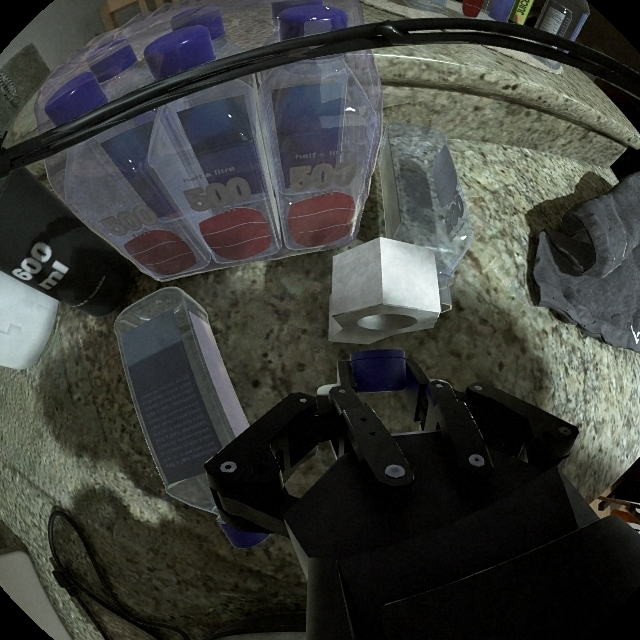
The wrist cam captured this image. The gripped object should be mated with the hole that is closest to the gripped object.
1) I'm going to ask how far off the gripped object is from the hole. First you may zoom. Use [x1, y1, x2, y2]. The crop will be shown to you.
[310, 300, 460, 450]
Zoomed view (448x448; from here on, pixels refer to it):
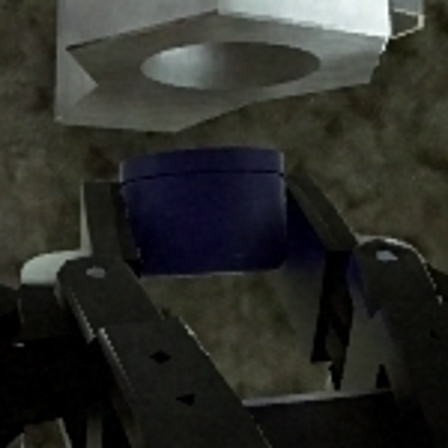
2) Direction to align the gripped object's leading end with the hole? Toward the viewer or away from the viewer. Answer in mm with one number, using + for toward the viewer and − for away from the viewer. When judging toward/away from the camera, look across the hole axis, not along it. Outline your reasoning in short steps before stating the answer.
Leading end at x=200, y=160, hole at x=231, y=67
Gap along the axis ≈ 15.7 mm
Pushed straight in, it lands at x=200, y=81
Its miss has a component of 13.2 px away from the viewer
Scale that way ≈ 1.31 px/mm
Offset = 13.2 / 1.31 = 10.1 mm
Answer: 10.1
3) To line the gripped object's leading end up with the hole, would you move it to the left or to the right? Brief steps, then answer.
Leading end at x=200, y=160, hole at x=231, y=67
Gap along the axis ≈ 15.7 mm
Pushed straight in, it lands at x=200, y=81
Its miss has a component of 30.9 px to the left
Scale that way ≈ 5.22 px/mm
Offset = 30.9 / 5.22 = 5.9 mm
Answer: Right
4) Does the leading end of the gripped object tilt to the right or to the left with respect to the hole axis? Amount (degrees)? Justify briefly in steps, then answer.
Leading end at x=200, y=160
20 mm back along its center line: x=205, y=264
If it were straight, that would be at x=200, y=265
The difference has a component of 5.7 px to the right
At about 5.27 px/mm, that's 5.7 / 5.27 = 1.1 mm
Its rear end leans asin(1.1 / 20) = 3° that way, so its leading end points to the left
Answer: Left, 3°
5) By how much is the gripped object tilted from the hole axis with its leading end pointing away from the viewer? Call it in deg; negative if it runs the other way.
-1
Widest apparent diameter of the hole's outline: 179 px
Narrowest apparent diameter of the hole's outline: 47 px
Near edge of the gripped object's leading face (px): x=199, y=148
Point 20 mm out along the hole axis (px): x=232, y=175
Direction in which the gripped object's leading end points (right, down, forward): [-0.02, -0.96, 0.26]
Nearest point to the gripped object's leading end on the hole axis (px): x=232, y=152
